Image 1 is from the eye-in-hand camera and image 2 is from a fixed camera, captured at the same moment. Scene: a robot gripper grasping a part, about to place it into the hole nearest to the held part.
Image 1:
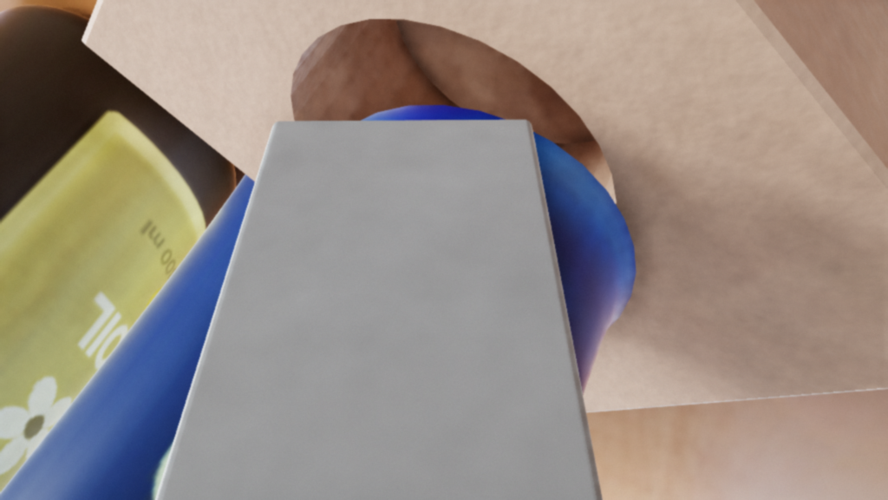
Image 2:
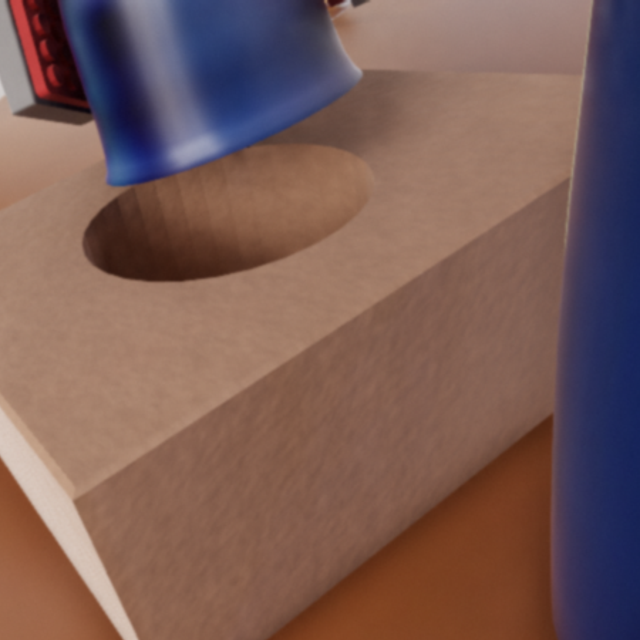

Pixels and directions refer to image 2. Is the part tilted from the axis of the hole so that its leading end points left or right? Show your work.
Leading end at (224, 126)
10 mm back along its center line: (203, 64)
If it were straight, that would be at (212, 62)
The difference has a component of 9.4 px left
At about 6.79 px/mm, that's 9.4 / 6.79 = 1.4 mm
Its tail end leans asin(1.4 / 10) = 8° that way, so its leading end points right
So: Right
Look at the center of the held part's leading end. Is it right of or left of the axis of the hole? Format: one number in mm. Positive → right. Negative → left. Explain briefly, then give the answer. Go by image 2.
Leading end at (224, 126), hole at (218, 204)
Gap along the axis ≈ 9.8 mm
Pushed straight in, it lands at (235, 183)
Its miss has a component of 21.2 px right
Scale that way ≈ 6.27 px/mm
Offset = 21.2 / 6.27 = 3.4 mm
So: 3.4
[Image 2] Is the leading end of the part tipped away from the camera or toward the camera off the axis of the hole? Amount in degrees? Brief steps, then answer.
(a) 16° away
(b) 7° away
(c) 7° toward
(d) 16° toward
If it were straight, the part would be seen about 73° from end-on
It's seen about 80° from end-on
Its tail end leans 80 - 73 = 7° away from the camera, so its leading end points toward the camera
So: c
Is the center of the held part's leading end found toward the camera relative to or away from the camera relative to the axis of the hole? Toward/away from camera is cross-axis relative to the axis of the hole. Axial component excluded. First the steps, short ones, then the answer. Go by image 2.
Image 2: leading end at (224, 126), hole at (218, 204)
Image 1: leading end at (465, 248), hole at (444, 168)
Let g be the gap along the axis, d the offset away from image 2's camera, and s the offset to the right in image 2
s ≈ 3.4 mm
In image 2 it looks 11.6 mm out along the axis: 0.92 g + 0.4 d - 0.01 s = 11.6
In image 1 it looks 7.3 mm across the axis (right is positive): 0.81 d + 0.59 s = 7.3
Solving: g = 9.8 mm, d = 6.5 mm
So: Away
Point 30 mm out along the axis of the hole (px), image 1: (334, 356)
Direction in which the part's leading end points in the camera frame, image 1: [0.32, -0.67, 0.67]
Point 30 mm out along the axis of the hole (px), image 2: (175, 3)
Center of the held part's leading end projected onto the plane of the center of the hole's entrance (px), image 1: (494, 192)
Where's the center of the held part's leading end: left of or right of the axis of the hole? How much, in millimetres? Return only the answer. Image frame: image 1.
Right, 7.3 mm
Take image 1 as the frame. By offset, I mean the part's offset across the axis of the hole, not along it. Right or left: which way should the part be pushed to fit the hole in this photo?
It should be pushed to the left.
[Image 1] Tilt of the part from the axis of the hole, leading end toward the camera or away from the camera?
Away
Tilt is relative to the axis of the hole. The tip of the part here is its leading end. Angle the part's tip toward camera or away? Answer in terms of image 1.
toward
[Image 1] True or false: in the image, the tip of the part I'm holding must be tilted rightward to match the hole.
True
